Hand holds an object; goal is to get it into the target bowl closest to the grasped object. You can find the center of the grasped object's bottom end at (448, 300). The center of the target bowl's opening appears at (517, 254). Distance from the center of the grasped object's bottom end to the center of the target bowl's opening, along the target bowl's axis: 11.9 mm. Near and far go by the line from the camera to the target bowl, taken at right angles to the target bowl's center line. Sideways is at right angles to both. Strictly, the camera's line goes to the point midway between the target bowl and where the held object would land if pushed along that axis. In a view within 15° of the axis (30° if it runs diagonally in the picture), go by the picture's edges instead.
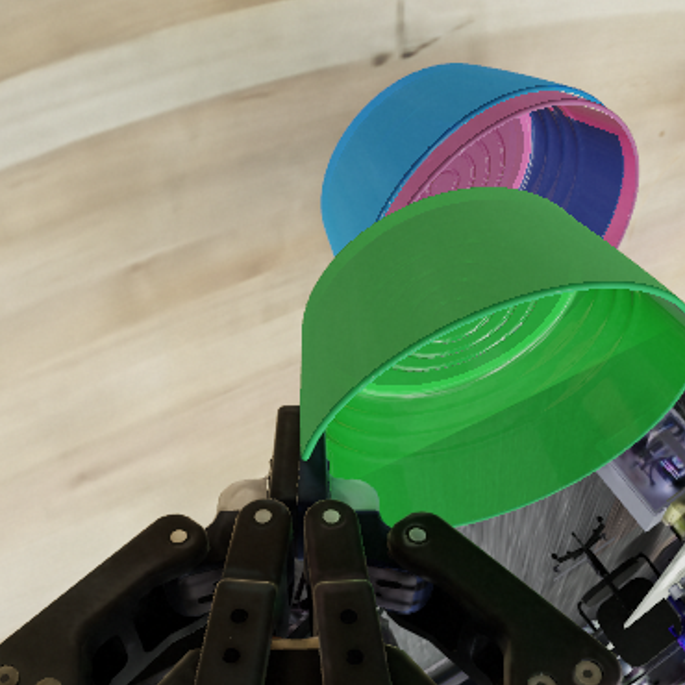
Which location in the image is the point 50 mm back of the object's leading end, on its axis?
(509, 436)

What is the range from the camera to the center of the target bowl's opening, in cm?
25.4 cm

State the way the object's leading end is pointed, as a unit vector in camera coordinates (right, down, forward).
[-0.24, -0.83, 0.50]

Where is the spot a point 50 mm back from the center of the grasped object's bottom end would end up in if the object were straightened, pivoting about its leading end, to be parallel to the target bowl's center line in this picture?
(549, 414)

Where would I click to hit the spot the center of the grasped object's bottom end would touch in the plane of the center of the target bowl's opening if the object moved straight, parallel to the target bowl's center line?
(427, 277)

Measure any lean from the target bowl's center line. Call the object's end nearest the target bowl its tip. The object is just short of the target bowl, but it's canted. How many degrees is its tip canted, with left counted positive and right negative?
-14°

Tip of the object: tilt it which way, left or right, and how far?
14° to the left

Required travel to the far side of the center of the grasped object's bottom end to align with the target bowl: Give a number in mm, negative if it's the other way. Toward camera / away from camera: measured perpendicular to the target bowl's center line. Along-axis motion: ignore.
+27.4

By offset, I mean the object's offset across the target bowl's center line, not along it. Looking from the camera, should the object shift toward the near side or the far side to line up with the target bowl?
Far side

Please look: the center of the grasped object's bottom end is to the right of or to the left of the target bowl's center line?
Left

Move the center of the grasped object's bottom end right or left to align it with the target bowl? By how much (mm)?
Right, 26.7 mm
